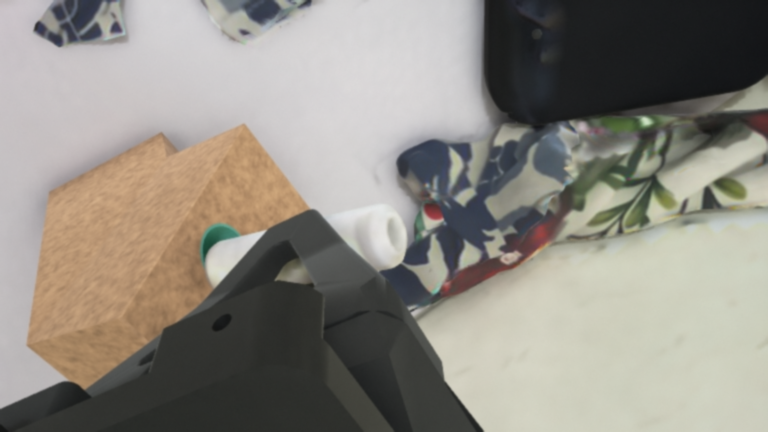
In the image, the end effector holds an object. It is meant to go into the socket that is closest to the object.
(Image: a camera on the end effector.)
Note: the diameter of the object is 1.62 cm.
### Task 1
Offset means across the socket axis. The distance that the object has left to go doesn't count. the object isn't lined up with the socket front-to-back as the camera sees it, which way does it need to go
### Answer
back, away from the camera
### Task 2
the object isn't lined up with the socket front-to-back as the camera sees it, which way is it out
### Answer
forward, toward the camera
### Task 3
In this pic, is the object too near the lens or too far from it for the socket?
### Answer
Too near
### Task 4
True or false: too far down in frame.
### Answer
True
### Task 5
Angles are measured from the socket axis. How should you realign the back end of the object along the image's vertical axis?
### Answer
Tilt it up
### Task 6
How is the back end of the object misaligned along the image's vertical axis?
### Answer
Tilted down
